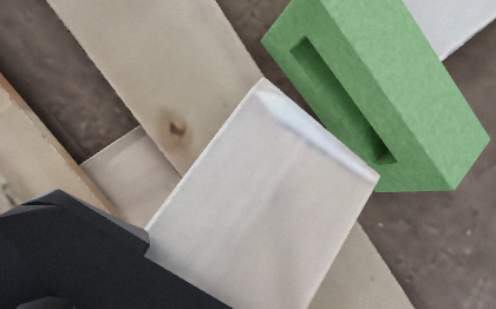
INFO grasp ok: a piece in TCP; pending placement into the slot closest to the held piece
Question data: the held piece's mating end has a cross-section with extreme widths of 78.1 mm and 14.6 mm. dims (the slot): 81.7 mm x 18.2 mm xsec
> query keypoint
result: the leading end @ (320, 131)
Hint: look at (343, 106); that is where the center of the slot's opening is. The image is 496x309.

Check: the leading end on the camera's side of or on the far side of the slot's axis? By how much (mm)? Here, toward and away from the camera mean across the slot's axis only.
2.1 mm to the camera's side

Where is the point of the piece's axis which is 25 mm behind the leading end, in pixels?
(295, 171)

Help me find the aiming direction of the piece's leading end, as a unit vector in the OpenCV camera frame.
[0.53, -0.80, 0.29]

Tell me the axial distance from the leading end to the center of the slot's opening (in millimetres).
21.9

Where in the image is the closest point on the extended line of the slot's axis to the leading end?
(317, 131)

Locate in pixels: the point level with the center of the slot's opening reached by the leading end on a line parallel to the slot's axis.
(346, 105)

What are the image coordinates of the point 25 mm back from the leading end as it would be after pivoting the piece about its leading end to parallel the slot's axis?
(287, 163)
